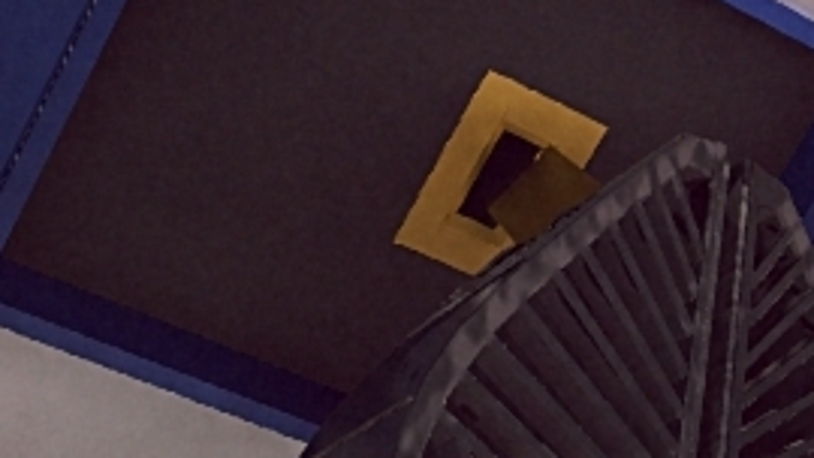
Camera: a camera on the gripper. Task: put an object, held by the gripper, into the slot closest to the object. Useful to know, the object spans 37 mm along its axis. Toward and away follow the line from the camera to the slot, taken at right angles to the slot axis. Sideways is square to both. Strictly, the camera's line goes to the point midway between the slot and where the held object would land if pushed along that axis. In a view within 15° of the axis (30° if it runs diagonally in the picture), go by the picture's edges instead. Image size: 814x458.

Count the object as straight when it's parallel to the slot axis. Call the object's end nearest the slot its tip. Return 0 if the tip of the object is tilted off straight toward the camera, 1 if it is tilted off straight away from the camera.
1
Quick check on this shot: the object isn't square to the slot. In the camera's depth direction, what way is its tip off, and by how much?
Away from the camera, 5°
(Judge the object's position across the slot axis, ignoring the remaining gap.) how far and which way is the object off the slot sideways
3.2 mm right
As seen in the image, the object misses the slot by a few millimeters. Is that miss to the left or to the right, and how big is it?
To the right, 3.2 mm
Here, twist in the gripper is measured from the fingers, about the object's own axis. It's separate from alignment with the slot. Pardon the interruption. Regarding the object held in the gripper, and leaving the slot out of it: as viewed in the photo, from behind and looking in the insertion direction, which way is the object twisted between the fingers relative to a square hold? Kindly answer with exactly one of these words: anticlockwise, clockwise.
clockwise
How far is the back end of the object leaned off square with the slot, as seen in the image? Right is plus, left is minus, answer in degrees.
7°
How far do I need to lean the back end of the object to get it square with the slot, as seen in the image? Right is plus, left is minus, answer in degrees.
-7°
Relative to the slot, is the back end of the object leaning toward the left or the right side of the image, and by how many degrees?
Toward the right side, 7 degrees
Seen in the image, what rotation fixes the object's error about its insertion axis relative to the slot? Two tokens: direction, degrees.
anticlockwise 19
